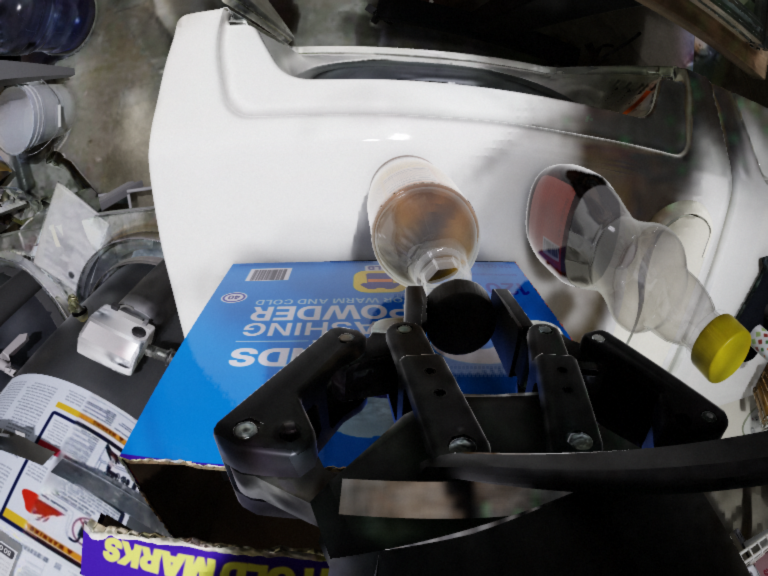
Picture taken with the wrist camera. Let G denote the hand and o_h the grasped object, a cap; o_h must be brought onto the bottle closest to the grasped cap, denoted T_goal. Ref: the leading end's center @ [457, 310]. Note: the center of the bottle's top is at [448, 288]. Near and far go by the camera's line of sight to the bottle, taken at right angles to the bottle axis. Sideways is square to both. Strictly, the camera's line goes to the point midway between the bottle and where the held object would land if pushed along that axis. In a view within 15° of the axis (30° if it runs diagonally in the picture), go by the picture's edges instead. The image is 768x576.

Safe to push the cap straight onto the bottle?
No. Tilt the cap's tail end 4.6° farther from the camera, pivoting on its leading end. Then guide it straight on.
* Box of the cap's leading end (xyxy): [422, 278, 491, 340]
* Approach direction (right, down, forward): [-0.05, -0.47, 0.88]
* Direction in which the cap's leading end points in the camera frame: [0.01, -0.42, 0.91]
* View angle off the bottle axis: 30.6°
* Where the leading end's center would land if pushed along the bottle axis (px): [448, 288]
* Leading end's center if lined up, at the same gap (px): [456, 310]
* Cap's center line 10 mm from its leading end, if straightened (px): [462, 323]
